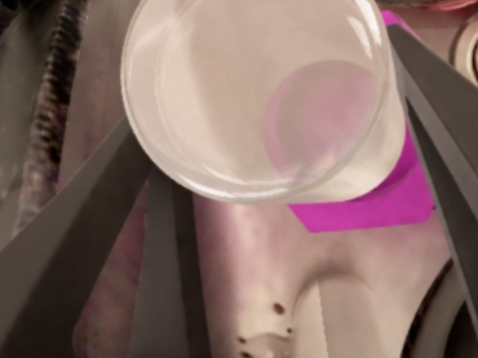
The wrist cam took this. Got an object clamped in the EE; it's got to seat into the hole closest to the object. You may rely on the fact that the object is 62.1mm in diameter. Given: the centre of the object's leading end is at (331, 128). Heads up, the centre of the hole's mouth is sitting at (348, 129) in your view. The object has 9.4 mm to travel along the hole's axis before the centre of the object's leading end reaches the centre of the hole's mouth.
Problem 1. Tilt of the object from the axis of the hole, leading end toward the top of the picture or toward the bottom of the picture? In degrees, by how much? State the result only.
14.2 degrees down

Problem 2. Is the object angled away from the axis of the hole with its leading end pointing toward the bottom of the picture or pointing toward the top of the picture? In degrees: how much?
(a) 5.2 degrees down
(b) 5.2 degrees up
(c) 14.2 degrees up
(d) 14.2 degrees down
d

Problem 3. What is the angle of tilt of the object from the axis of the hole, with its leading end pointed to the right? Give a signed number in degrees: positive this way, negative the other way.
-10.2

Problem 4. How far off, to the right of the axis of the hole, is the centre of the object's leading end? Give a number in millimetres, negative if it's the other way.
-5

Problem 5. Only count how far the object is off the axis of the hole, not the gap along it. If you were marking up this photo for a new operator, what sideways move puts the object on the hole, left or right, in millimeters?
Right, 5 mm

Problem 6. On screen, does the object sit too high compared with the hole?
Yes

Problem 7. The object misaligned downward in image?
No
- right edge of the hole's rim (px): (425, 132)
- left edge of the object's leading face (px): (259, 122)
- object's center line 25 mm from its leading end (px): (325, 124)
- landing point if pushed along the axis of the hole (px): (336, 124)
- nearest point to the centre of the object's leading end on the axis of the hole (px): (342, 133)
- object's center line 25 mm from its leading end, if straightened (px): (312, 140)
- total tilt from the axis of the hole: 17.6 degrees
